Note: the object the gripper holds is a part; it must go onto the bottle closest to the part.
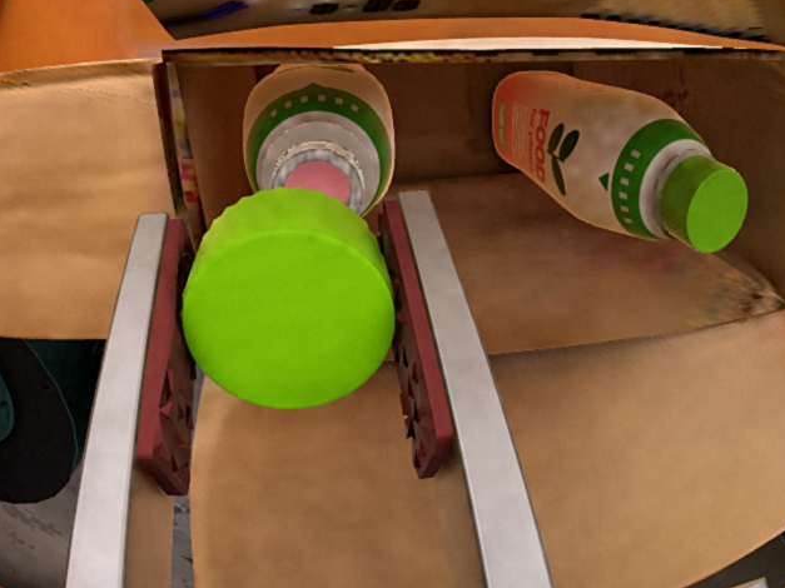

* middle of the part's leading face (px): (289, 277)
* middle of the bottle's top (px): (316, 193)
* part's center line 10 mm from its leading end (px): (289, 307)
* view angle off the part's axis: 27°
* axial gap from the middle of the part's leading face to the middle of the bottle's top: 60.0 mm
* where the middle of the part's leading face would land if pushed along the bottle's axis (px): (303, 177)
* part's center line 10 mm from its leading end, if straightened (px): (285, 307)
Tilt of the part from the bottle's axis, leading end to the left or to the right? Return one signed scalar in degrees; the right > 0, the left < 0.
-3
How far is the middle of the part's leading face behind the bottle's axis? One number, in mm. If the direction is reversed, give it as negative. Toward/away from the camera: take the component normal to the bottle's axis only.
-4.1
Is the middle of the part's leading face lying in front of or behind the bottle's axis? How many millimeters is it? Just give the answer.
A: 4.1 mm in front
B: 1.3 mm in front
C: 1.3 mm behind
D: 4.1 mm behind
A
